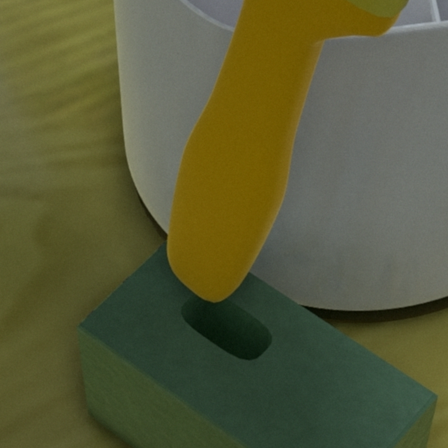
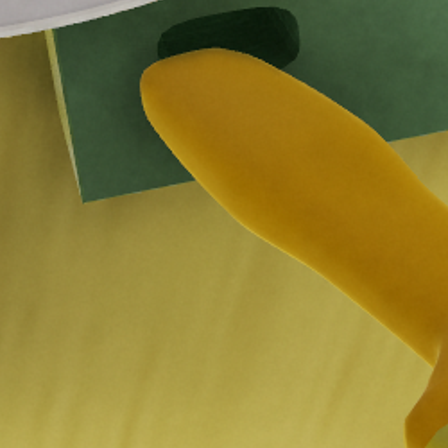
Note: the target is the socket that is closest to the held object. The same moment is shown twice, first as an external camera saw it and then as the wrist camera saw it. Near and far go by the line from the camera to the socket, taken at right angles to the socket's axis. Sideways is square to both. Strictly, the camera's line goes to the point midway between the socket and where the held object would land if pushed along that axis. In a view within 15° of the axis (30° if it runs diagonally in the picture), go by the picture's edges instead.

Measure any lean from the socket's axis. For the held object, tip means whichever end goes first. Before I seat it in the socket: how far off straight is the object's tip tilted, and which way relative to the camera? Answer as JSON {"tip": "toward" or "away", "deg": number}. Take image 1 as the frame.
{"tip": "away", "deg": 7}

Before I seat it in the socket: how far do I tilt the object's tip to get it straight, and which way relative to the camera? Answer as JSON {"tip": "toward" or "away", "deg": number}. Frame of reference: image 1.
{"tip": "toward", "deg": 7}

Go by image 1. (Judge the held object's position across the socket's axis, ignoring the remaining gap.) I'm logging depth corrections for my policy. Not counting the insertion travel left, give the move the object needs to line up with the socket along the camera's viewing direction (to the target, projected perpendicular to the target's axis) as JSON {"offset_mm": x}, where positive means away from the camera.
{"offset_mm": -6.2}

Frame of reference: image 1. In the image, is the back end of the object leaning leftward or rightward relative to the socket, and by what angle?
Rightward, 9°

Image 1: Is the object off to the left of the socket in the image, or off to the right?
It's off to the left.

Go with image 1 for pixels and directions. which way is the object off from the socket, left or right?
left
